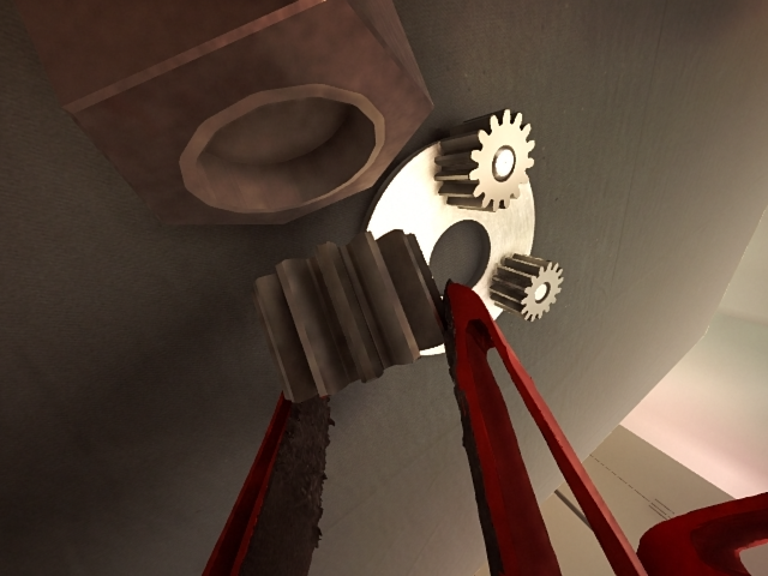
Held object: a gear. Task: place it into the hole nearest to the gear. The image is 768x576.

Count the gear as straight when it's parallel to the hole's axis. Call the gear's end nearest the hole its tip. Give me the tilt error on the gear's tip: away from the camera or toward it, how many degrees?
Away from the camera, 7.6°

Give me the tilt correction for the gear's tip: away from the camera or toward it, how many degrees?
Toward the camera, 7.6°

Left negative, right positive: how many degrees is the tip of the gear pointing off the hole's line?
2.2°

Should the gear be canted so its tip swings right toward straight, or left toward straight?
Left

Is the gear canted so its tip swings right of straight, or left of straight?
Right
